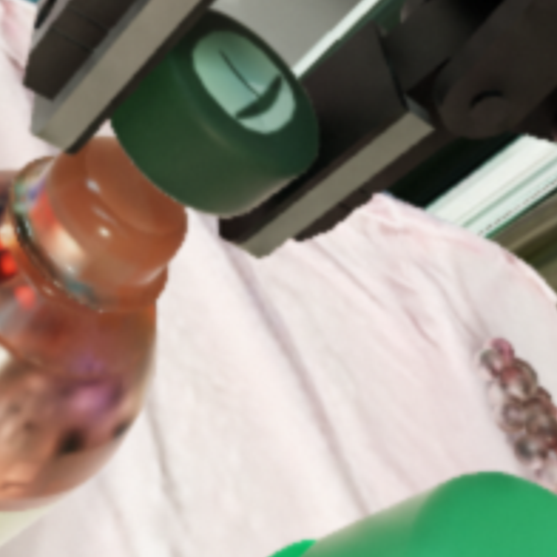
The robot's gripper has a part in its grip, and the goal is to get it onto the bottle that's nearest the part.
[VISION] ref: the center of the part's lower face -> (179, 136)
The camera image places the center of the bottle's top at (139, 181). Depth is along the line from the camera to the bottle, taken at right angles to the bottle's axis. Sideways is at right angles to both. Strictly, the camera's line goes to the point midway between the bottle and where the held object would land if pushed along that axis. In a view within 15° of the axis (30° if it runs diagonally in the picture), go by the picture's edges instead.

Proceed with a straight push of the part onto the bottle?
Not yet. Tilt the part's back end 4° to the left and 5° further from the camera, pivoting on its lower end. Then guide it straight on.
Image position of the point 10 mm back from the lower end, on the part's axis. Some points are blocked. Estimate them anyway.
(220, 100)
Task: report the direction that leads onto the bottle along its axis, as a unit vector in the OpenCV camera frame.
[-0.56, 0.61, 0.56]
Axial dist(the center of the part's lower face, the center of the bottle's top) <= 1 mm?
No
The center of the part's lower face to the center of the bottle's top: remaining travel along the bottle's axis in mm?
11 mm
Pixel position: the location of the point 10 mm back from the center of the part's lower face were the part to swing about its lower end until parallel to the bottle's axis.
(219, 94)
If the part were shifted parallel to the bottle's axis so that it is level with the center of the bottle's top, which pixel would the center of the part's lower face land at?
(137, 179)
